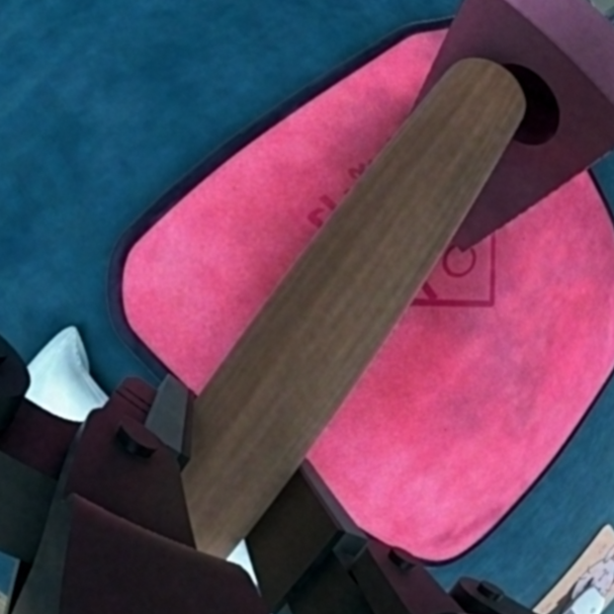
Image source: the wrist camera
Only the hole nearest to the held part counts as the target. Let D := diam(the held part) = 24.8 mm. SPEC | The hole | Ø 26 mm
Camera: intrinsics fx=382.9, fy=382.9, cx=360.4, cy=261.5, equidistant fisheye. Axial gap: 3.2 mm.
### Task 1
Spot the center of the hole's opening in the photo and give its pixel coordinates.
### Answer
(519, 105)
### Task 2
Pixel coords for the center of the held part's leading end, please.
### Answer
(487, 91)
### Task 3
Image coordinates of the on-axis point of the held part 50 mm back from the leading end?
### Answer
(397, 219)
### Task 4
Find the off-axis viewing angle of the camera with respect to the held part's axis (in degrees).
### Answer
43°
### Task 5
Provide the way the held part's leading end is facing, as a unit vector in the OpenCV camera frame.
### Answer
[0.56, -0.79, 0.26]
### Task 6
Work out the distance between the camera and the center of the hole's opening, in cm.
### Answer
11.5 cm
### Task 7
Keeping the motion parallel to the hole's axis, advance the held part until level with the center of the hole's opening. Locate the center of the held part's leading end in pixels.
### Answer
(493, 87)
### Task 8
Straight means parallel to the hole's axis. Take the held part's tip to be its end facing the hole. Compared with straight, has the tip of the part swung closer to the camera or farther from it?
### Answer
farther
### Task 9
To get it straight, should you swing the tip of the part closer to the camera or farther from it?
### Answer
closer
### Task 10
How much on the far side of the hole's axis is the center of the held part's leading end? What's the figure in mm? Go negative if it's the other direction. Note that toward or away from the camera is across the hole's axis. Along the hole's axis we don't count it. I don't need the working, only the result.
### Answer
4.1
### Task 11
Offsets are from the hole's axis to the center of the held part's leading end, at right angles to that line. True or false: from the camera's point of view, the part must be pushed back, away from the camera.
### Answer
False
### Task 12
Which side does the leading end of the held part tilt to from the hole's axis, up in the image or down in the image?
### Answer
up
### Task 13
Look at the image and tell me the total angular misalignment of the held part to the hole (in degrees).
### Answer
14°
